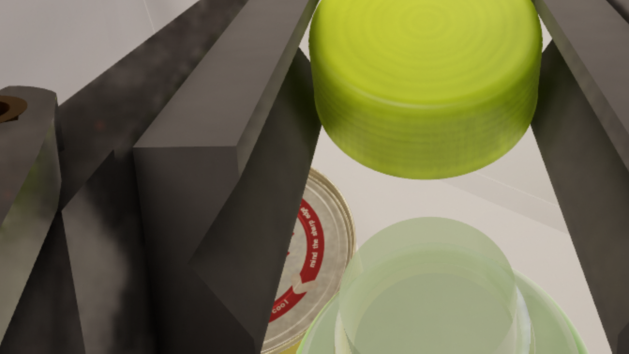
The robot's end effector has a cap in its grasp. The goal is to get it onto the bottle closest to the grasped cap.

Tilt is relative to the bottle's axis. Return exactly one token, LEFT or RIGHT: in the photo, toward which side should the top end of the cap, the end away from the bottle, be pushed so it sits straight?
LEFT
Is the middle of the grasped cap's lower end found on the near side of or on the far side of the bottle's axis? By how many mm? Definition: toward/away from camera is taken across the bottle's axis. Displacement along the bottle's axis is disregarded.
18.3 mm to the far side
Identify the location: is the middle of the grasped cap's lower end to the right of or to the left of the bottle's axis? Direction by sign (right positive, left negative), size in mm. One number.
2.9
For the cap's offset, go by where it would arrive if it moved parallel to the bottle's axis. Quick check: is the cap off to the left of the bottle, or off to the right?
It's off to the right.
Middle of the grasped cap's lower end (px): x=425, y=89
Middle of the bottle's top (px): x=427, y=292
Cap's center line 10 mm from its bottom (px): x=425, y=37
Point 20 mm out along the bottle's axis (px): x=417, y=216
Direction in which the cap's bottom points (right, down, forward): [0.02, 0.67, 0.74]
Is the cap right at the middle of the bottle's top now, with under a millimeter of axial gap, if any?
No
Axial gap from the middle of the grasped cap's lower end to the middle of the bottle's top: 23.1 mm
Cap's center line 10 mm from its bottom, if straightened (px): x=420, y=37
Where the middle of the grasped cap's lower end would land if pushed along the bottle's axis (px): x=434, y=185
